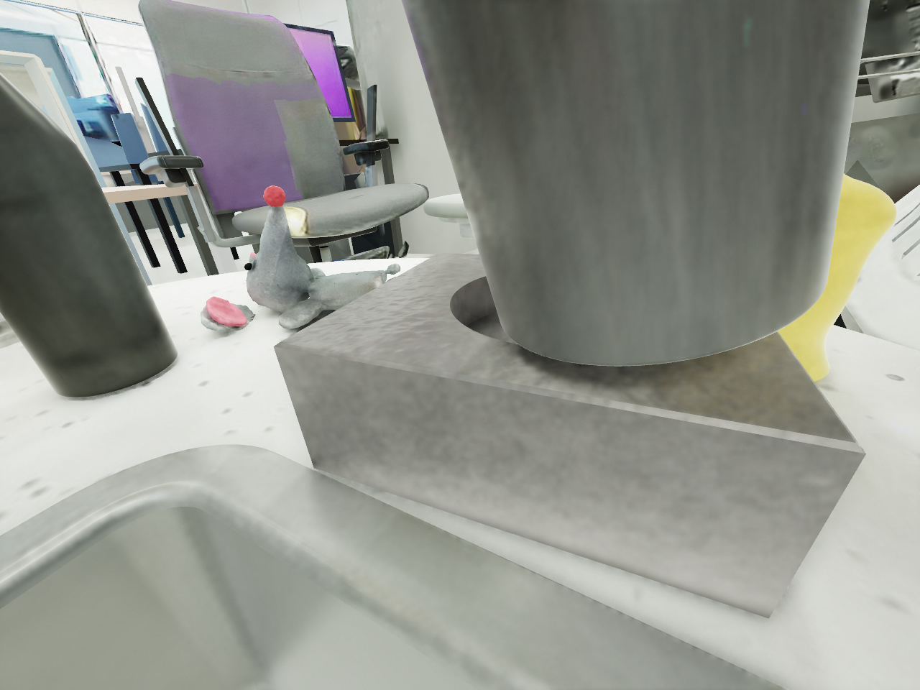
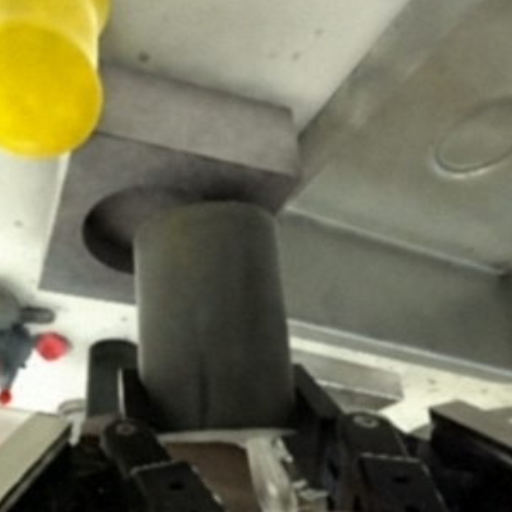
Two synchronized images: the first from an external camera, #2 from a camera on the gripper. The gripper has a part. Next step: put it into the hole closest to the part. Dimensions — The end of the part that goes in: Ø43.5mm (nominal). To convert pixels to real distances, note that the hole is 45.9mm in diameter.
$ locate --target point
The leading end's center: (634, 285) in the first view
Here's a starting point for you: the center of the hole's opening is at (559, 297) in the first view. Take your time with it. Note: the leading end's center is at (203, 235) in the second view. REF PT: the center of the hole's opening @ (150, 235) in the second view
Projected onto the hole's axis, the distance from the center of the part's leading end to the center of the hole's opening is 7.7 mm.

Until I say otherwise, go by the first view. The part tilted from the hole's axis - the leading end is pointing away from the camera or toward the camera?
Away

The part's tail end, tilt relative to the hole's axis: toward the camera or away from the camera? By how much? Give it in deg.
Toward, 6°

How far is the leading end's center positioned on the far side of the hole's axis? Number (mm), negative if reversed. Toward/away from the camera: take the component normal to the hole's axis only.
-13.7

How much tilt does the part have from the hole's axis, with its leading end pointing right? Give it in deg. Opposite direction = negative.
13

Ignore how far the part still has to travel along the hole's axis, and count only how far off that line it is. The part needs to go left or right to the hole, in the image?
Left

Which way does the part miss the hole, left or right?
right
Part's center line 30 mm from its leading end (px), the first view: (610, 59)
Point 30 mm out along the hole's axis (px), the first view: (569, 131)
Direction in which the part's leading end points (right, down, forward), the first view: [0.31, 0.83, 0.46]
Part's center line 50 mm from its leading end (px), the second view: (216, 395)
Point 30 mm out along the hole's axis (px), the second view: (150, 312)
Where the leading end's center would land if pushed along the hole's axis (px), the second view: (202, 216)
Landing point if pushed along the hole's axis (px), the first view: (627, 330)

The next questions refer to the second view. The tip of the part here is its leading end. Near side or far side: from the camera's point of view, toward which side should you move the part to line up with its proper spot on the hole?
Far side

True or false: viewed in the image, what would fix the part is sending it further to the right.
False

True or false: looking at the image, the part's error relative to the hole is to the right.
True
